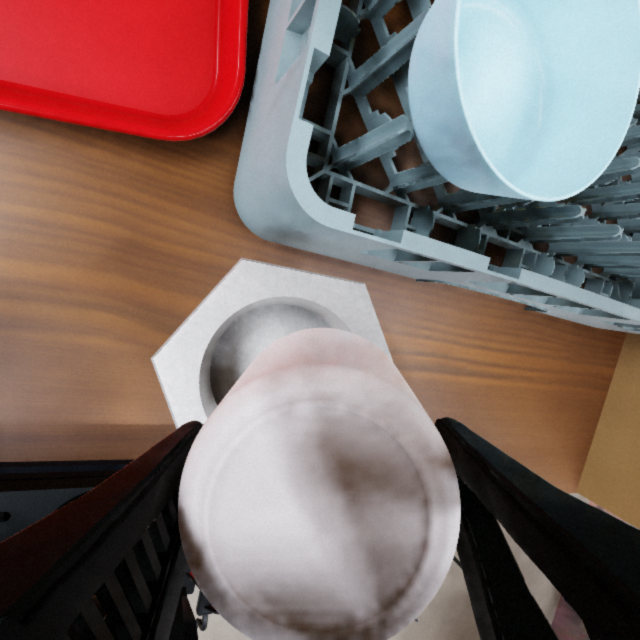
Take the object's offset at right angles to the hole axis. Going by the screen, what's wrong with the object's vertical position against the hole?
It's low
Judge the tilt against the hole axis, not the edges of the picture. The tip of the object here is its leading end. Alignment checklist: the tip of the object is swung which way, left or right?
right
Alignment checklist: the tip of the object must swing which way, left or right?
left
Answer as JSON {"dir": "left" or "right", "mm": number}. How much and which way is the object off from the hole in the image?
{"dir": "right", "mm": 14.0}
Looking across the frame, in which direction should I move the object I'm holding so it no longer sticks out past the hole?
To the left.
